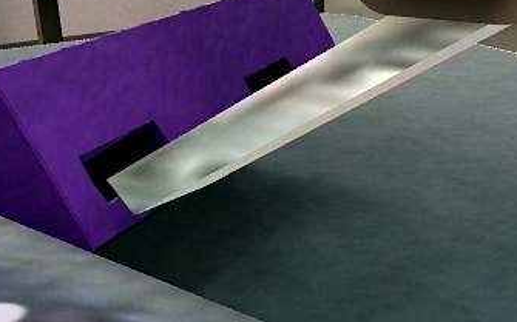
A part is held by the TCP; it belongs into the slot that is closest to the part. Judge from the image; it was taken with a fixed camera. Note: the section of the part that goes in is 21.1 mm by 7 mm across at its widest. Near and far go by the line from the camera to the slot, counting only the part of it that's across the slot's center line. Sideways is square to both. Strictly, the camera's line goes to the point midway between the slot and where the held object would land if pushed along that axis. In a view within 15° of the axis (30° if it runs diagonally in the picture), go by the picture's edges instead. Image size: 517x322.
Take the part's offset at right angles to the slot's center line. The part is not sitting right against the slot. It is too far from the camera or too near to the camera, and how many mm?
Too near to the camera, by 6.7 mm.

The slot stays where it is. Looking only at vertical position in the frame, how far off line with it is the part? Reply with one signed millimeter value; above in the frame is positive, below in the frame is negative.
-5.7 mm

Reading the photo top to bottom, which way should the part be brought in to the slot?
Toward the top

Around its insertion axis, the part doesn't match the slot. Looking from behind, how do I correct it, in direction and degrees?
Counter-clockwise by 7°

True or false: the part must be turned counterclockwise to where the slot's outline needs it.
True
